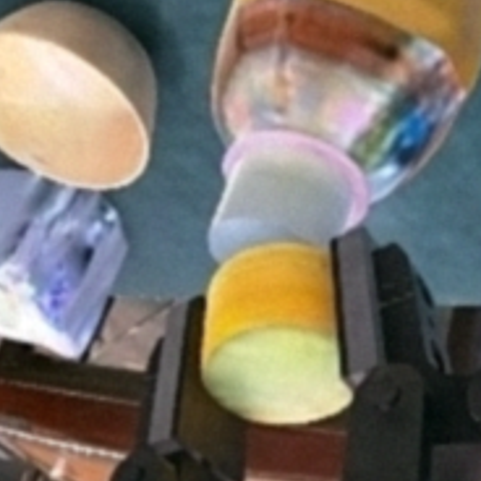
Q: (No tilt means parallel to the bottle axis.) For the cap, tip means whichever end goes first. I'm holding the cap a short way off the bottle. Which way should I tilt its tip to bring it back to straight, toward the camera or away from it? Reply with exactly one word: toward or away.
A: toward
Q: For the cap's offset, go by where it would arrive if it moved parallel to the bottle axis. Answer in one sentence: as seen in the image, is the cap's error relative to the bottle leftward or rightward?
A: Its error is rightward.
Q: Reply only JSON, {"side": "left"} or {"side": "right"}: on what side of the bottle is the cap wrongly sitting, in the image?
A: {"side": "right"}
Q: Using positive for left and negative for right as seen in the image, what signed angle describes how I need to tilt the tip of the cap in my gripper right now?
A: -13°
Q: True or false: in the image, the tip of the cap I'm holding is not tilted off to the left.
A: False
